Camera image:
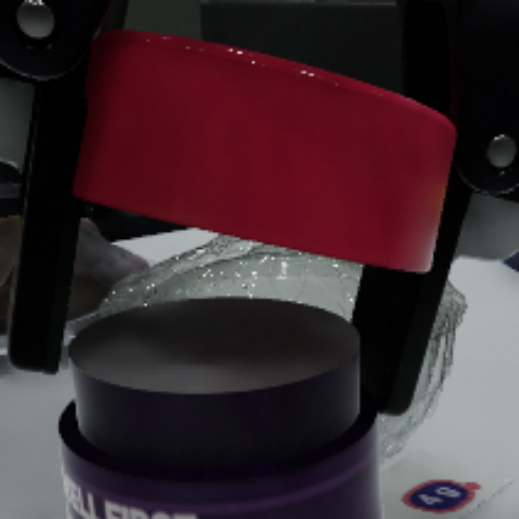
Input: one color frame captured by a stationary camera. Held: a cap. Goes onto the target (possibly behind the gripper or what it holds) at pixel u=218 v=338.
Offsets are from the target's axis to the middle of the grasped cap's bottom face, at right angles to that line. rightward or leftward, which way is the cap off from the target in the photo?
rightward
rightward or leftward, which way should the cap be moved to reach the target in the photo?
leftward
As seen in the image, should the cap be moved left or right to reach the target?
Left
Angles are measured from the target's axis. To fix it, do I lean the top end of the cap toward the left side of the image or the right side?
Left side
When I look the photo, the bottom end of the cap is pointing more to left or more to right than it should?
left
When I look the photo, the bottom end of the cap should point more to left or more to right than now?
right
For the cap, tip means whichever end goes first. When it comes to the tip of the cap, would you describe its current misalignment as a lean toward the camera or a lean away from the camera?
Toward
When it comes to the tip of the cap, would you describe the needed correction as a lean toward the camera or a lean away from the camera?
Away
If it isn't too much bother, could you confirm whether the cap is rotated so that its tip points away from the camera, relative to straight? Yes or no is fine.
No
